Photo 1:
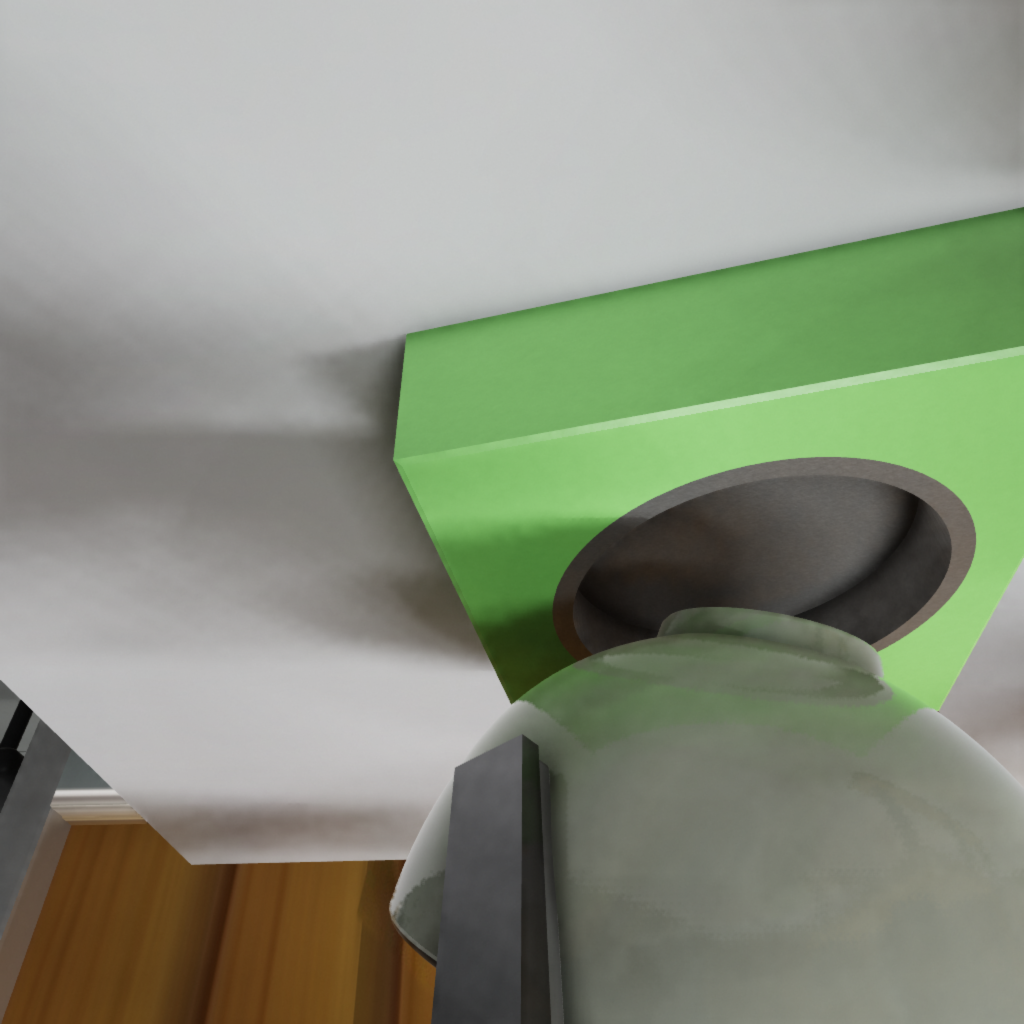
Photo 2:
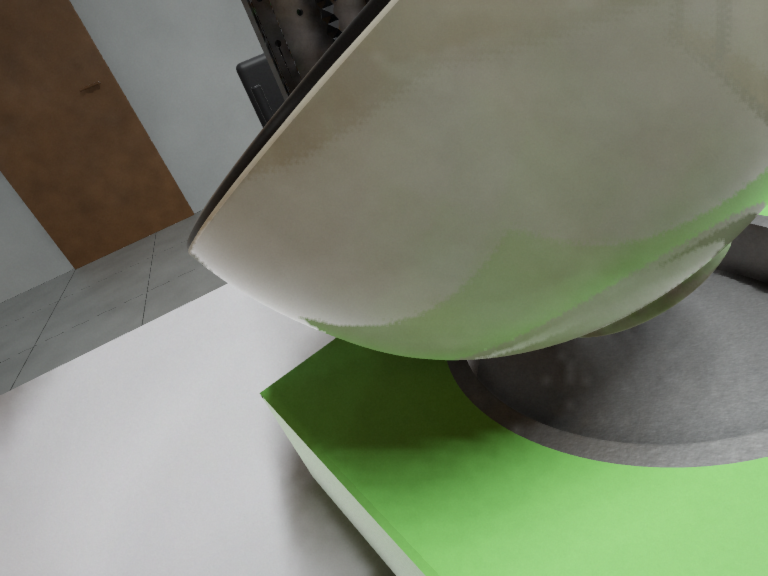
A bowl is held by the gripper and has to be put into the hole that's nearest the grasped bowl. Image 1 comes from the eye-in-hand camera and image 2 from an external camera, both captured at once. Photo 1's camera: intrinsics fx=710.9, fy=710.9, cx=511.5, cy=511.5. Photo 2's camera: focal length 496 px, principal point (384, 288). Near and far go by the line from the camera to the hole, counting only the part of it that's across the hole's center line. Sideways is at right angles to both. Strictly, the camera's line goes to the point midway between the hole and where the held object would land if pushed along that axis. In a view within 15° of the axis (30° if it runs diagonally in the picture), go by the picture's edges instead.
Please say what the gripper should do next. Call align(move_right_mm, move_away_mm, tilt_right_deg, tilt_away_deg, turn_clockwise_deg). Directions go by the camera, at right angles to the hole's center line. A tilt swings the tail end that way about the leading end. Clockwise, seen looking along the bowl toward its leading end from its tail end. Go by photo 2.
align(-0.1, -0.1, 26, 1, 0)
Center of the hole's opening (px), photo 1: (754, 601)
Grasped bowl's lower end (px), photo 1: (766, 641)
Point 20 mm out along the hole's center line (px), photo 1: (781, 690)
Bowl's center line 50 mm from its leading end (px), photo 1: (728, 921)
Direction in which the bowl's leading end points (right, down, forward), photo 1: [0.26, -0.90, 0.36]
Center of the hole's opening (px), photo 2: (632, 302)
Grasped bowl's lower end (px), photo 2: (628, 264)
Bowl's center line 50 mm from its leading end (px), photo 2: (471, 72)
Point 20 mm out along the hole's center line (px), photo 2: (622, 220)
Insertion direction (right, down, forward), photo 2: [0.33, 0.81, 0.48]
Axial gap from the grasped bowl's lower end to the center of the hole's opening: 9.7 mm
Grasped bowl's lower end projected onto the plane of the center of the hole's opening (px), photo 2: (632, 302)
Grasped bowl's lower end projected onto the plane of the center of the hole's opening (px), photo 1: (754, 600)
